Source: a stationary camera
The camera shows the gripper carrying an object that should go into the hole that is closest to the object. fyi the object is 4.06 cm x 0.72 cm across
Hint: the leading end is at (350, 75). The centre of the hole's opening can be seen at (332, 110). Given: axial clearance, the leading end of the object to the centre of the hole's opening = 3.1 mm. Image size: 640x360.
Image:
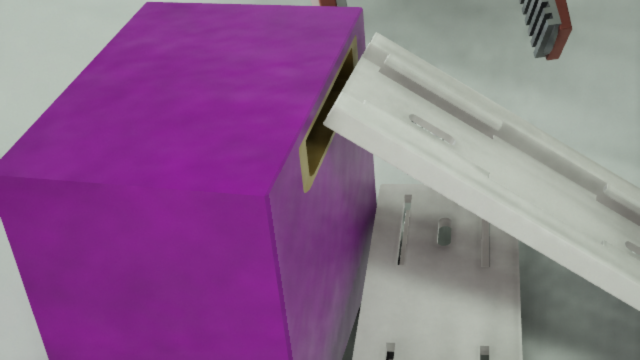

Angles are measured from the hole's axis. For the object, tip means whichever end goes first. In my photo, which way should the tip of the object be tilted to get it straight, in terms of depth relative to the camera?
Away from the camera
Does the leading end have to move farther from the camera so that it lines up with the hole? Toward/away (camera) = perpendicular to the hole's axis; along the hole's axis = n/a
no
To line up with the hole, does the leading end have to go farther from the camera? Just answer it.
no
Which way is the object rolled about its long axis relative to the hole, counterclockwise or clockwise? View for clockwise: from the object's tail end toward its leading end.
clockwise
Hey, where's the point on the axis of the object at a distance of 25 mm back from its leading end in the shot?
(441, 129)
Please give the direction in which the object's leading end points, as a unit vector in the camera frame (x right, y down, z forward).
[-0.86, -0.51, -0.03]
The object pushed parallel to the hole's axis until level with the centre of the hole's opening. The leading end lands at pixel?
(337, 74)
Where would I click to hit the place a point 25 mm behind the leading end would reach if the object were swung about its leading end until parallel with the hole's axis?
(456, 80)
